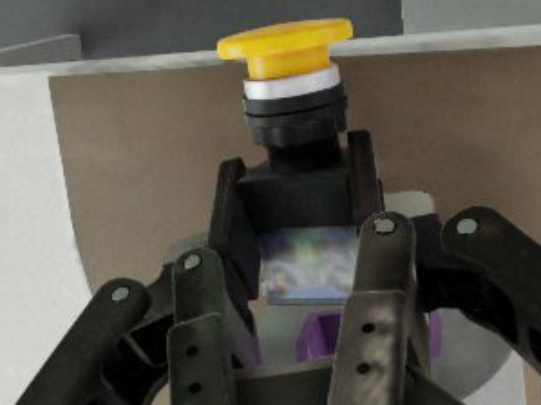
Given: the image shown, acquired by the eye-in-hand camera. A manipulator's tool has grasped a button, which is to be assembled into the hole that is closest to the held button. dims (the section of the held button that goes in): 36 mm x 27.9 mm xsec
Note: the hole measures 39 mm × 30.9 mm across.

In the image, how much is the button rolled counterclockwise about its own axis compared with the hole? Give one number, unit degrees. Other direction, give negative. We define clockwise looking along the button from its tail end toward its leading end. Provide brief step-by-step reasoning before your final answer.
Across its leading end, its midline runs from (277, 283) to (386, 281)
Matched to the hole, that would run from (274, 289) to (387, 275)
So it's rolled about 13° clockwise
=> -13
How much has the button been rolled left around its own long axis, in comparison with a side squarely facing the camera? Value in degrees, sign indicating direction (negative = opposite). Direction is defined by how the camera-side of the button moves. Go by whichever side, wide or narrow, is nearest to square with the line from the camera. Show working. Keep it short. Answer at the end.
Across its leading end, its midline runs from (277, 283) to (386, 281)
Square to the camera, that would run from (273, 293) to (386, 271)
So it's rolled about 22° left
=> 22
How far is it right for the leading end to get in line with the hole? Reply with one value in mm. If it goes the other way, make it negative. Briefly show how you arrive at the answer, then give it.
Leading end at (330, 283), hole at (368, 333)
Gap along the axis ≈ 20.8 mm
Pushed straight in, it lands at (343, 338)
Its miss has a component of 25.6 px left
Scale that way ≈ 3.19 px/mm
Offset = 25.6 / 3.19 = 8.0 mm
=> 8.0
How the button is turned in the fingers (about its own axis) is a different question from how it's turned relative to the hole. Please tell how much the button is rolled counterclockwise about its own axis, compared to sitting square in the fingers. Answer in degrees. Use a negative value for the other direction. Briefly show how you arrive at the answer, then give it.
Across its leading end, its midline runs from (277, 283) to (386, 281)
Square in the fingers, that would run from (274, 288) to (387, 275)
So it's rolled about 12° clockwise
=> -12
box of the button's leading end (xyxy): [260, 260, 395, 304]
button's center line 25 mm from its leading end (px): (314, 207)
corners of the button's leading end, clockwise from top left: (292, 264), (395, 260), (375, 304), (260, 304)
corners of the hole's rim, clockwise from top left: (311, 317), (425, 300), (435, 351), (303, 369)
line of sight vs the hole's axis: 58°
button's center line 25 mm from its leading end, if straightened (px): (313, 208)
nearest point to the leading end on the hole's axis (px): (356, 278)
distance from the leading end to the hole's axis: 8.0 mm
